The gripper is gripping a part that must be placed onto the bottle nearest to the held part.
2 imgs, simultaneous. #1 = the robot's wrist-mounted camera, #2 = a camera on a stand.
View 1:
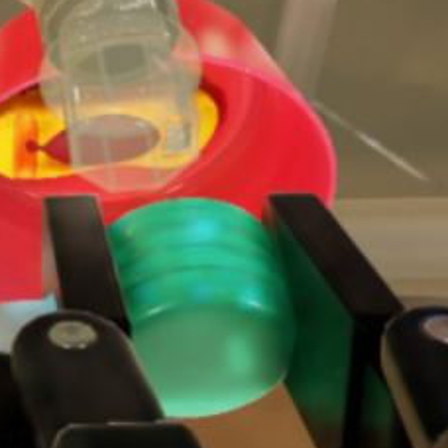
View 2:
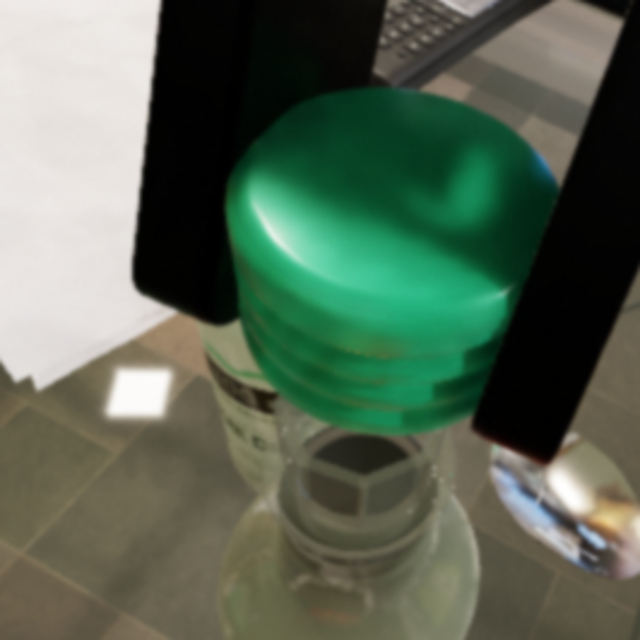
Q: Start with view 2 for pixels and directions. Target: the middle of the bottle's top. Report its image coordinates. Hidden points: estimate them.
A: [365, 404]
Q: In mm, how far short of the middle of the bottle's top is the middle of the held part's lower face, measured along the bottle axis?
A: 21 mm
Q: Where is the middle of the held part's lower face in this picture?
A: [392, 315]
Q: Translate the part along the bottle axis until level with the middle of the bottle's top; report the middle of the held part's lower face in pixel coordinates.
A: [381, 419]
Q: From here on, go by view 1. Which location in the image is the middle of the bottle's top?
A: [135, 146]
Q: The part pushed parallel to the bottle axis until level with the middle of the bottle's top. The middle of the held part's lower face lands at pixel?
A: [151, 149]
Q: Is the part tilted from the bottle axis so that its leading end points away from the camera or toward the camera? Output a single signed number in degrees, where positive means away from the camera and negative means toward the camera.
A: +1
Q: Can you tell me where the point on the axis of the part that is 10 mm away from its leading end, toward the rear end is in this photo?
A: [190, 319]
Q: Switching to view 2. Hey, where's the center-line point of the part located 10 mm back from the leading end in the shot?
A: [400, 243]
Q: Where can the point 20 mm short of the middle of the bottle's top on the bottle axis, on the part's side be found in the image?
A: [372, 303]
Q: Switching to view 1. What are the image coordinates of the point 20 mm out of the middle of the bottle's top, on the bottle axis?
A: [157, 250]
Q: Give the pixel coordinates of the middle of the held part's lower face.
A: [176, 260]
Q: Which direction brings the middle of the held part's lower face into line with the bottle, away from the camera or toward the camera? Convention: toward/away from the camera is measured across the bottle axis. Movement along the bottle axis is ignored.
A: Toward
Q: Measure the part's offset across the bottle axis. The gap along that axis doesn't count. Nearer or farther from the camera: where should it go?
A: nearer
